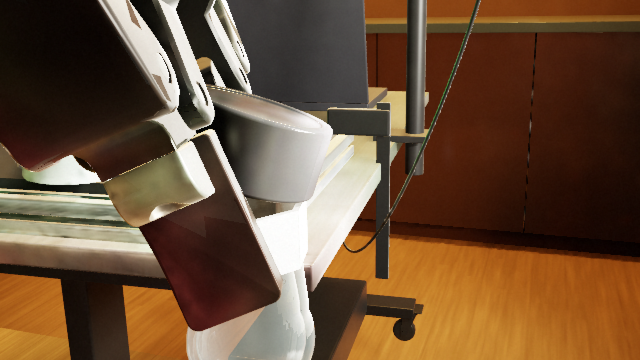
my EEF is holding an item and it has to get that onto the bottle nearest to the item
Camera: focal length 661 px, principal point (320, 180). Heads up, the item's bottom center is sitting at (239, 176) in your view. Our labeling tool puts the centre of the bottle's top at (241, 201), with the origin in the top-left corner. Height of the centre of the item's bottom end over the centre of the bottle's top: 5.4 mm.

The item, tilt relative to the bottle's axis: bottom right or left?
left
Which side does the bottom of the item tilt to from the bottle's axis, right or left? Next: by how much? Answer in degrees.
18 degrees left
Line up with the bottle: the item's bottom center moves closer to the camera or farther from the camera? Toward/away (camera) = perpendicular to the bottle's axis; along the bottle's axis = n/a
closer
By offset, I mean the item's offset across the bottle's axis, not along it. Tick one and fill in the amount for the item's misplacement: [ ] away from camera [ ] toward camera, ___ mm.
Away from camera, 3 mm
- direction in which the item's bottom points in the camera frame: [-0.29, 0.93, 0.21]
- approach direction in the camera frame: [0.02, 0.96, 0.27]
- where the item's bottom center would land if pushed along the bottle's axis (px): (240, 198)
